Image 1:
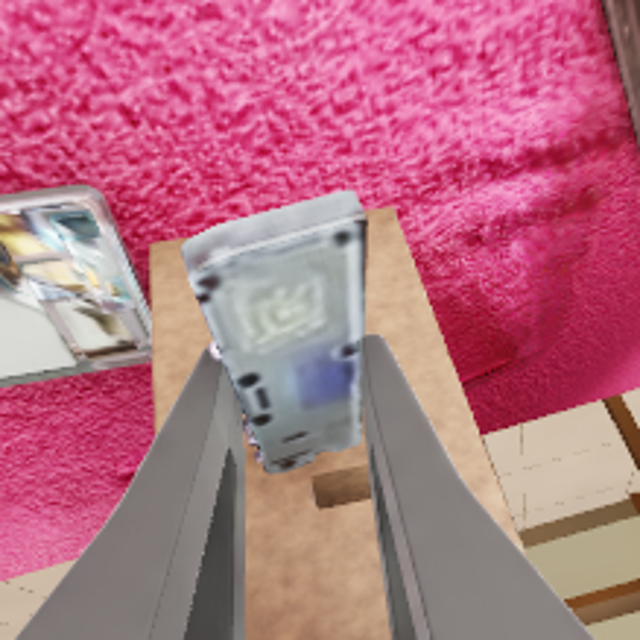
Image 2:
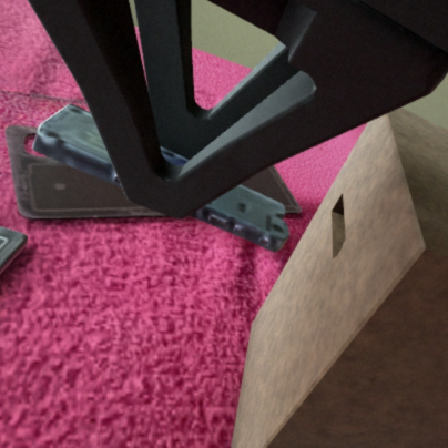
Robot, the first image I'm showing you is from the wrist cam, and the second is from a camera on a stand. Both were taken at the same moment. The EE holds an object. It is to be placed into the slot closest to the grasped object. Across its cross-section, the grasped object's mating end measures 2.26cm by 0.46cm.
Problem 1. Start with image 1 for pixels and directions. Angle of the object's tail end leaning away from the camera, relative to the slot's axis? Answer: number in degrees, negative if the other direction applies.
-6.0
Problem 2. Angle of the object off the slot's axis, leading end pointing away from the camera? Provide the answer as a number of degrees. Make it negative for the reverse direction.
6.0
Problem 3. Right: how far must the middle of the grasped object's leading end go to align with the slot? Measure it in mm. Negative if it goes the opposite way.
11
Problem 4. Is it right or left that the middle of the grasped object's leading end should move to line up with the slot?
Right
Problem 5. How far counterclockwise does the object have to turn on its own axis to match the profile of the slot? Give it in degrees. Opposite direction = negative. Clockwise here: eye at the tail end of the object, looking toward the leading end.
-7.7
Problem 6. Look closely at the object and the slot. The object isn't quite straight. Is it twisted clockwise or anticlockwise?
anticlockwise
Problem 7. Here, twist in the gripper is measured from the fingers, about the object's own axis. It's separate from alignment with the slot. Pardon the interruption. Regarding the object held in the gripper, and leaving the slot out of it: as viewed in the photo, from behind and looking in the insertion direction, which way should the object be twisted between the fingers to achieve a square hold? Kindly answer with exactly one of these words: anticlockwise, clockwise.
clockwise
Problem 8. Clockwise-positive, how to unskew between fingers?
+15.1°
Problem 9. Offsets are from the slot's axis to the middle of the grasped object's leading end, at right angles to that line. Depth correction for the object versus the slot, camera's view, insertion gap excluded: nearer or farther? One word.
farther
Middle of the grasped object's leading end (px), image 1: [312, 453]
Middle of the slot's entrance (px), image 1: [365, 482]
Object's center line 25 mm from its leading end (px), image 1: [301, 396]
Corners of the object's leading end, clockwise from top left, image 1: [267, 458], [350, 430], [357, 448], [273, 477]
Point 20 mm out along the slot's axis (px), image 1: [364, 438]
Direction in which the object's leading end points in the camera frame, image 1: [0.00, 0.49, 0.87]
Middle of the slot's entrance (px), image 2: [338, 225]
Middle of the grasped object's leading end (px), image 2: [286, 229]
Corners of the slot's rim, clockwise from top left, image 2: [342, 192], [345, 242], [332, 262], [331, 210]
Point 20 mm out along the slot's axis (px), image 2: [281, 203]
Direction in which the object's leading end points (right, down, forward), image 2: [0.84, 0.41, 0.35]
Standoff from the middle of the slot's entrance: 17 mm
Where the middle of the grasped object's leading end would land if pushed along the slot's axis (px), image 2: [338, 248]
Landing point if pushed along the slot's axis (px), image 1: [318, 489]
